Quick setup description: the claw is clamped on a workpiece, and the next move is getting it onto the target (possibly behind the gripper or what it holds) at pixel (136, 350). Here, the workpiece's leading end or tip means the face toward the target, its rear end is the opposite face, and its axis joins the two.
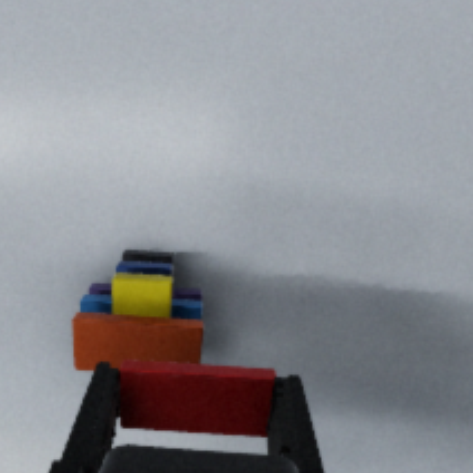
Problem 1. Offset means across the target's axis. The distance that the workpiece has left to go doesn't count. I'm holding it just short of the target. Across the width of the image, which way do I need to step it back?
To the left.
